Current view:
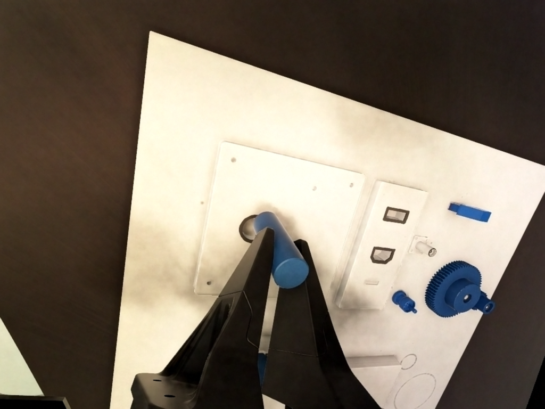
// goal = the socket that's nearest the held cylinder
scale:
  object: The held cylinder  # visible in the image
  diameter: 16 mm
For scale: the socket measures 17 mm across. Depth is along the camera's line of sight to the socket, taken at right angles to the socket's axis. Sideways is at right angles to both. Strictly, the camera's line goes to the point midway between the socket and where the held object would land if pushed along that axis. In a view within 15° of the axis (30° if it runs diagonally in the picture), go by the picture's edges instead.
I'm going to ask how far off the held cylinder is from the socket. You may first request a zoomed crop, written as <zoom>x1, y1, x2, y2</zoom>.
<zoom>180, 170, 330, 320</zoom>
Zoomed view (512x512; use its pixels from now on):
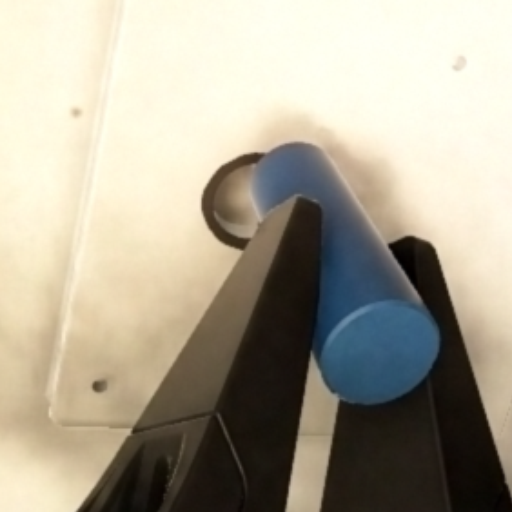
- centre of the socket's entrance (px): [254, 202]
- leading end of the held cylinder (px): [292, 181]
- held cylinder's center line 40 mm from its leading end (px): [360, 314]
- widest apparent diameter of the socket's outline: 82 px
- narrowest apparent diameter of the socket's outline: 74 px
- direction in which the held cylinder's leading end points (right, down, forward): [-0.25, -0.38, 0.89]
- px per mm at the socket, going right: 4.8
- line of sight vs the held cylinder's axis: 30.2°
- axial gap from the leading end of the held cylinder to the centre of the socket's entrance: 24 mm
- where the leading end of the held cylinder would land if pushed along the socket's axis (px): [265, 140]

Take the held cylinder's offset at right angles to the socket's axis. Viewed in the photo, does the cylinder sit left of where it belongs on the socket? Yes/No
No

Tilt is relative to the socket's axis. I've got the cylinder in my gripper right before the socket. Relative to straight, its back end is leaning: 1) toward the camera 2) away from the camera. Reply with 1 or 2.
2

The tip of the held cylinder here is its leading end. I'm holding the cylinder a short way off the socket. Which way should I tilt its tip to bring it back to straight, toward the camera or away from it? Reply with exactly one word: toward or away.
away

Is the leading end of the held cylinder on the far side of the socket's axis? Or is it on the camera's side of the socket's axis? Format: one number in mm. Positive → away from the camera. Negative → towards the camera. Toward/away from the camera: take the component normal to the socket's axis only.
-11

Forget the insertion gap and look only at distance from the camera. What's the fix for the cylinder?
Move it away from the camera.
